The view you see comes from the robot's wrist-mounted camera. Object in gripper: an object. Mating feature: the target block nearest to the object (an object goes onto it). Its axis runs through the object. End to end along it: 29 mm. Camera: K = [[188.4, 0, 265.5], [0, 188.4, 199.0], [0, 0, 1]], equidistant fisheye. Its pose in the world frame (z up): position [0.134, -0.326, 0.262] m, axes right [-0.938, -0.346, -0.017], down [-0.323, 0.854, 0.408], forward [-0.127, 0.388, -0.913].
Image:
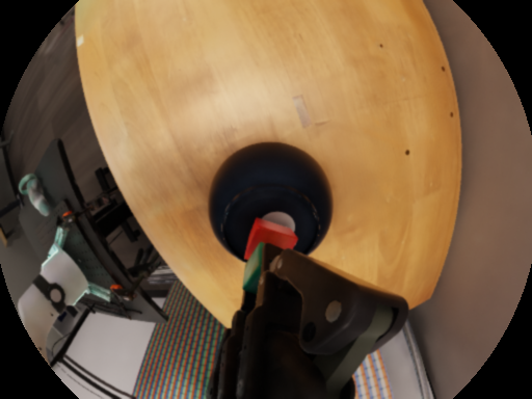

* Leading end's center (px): (266, 259)
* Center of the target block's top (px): (270, 250)
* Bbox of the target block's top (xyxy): [243, 226, 298, 269]
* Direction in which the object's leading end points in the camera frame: [-0.02, -0.34, 0.94]
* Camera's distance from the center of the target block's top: 17.2 cm
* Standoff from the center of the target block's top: 16 mm
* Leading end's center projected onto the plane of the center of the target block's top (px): (267, 248)
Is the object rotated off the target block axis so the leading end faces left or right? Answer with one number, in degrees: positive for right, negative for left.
-2
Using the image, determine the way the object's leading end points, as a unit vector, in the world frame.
[0.01, 0.08, -1.00]
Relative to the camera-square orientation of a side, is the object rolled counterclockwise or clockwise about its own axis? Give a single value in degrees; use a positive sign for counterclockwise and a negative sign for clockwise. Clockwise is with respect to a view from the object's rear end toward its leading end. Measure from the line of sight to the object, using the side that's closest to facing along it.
-31
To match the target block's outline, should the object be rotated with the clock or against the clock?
against
